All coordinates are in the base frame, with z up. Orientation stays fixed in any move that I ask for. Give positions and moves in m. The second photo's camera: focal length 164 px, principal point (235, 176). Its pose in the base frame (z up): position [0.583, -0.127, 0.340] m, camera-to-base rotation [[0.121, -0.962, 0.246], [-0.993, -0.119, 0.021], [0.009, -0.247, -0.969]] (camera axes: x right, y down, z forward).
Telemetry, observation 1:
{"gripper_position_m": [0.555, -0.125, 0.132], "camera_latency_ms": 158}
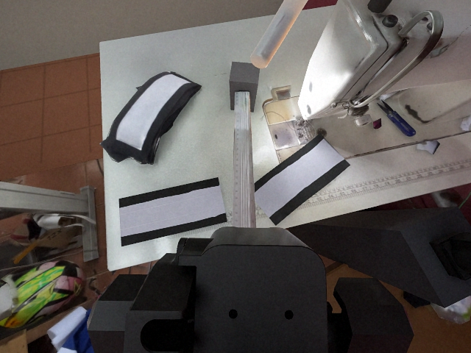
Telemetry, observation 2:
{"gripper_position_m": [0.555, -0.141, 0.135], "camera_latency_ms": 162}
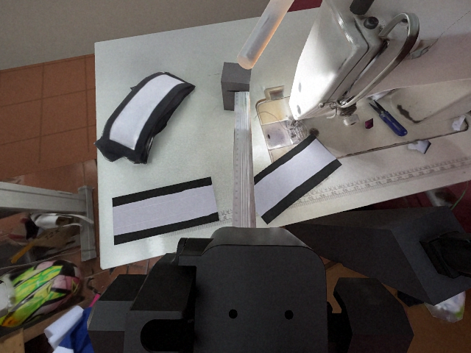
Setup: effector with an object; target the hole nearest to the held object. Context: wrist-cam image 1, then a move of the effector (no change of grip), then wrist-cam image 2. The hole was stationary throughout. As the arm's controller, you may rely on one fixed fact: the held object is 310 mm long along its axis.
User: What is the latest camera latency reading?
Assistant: 162 ms
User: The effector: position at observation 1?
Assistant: [0.555, -0.125, 0.132]
